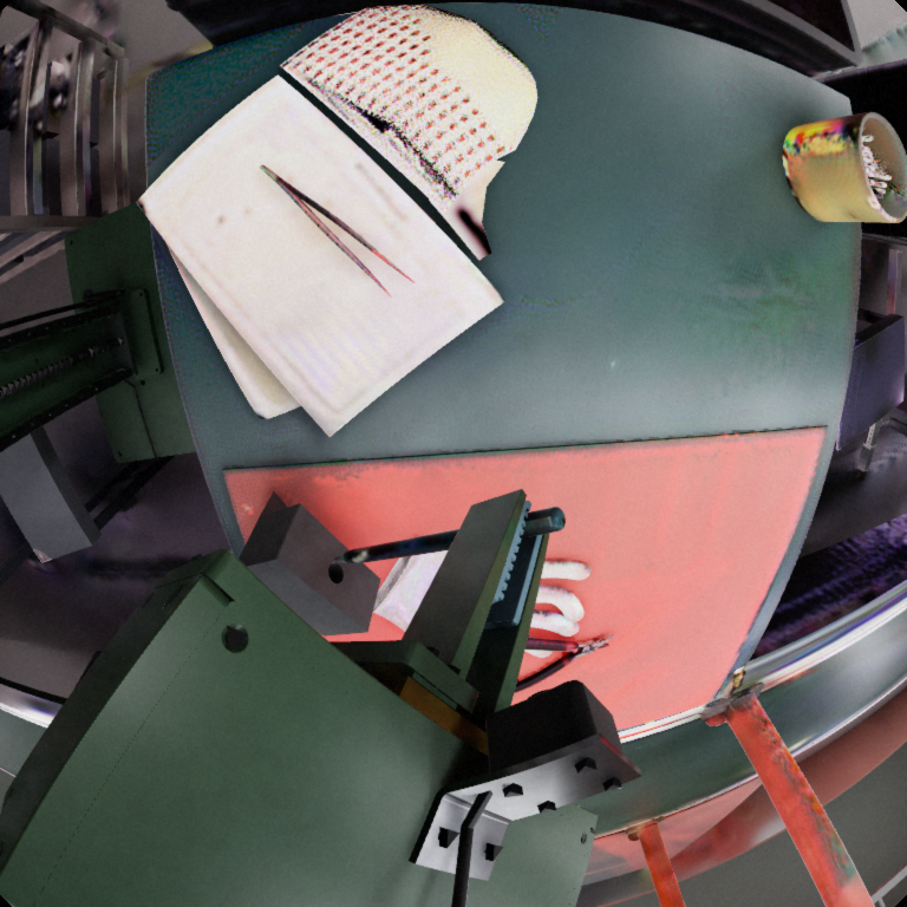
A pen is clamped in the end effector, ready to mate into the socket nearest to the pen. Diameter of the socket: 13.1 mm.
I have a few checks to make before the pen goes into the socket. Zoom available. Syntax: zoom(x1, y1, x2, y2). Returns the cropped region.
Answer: zoom(260, 500, 390, 630)
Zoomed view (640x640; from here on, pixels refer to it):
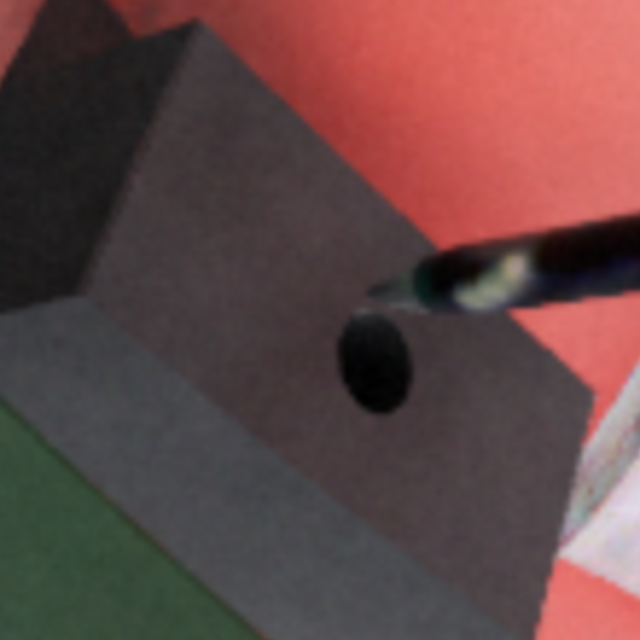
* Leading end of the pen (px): [372, 294]
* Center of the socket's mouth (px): [375, 362]
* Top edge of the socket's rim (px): [363, 310]
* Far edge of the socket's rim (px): [409, 354]
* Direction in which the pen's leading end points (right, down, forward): [-0.74, 0.26, 0.62]
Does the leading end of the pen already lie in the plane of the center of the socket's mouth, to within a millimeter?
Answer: No
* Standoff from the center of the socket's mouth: 10.8 mm
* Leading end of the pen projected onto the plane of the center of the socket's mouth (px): [307, 309]
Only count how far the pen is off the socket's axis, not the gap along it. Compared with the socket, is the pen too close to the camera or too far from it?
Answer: Too close
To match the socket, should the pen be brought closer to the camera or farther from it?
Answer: Farther
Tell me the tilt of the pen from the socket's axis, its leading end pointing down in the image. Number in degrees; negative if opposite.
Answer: -3
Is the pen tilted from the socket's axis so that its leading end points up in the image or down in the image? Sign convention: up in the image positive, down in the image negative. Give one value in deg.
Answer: 3
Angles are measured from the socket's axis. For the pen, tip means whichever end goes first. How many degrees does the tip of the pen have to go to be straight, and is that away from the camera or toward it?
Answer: 15°, toward the camera
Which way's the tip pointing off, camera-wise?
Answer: Away from the camera.
